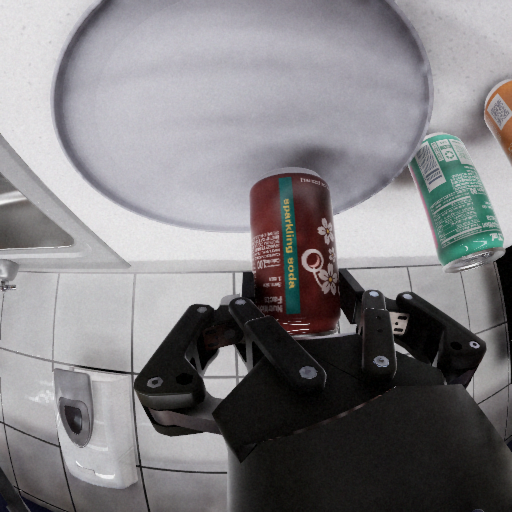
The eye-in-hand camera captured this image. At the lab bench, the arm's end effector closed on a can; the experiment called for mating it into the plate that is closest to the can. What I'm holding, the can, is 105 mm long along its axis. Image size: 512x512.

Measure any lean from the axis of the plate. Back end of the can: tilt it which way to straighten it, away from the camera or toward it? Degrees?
Toward the camera, 10°

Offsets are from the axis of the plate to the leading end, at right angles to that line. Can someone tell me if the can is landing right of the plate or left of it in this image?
It's landing right of it.

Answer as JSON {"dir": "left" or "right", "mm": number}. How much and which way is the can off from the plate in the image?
{"dir": "right", "mm": 30.0}

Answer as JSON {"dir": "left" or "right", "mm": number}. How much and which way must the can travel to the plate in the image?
{"dir": "left", "mm": 30.0}

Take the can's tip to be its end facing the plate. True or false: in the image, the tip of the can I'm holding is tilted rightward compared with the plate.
True

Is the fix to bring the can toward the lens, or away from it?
Toward the lens, 21.0 mm.

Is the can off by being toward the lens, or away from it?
Away from the lens, 21.0 mm.

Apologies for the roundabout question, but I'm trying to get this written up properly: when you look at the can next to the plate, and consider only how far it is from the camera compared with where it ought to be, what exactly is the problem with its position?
It's too far from the camera
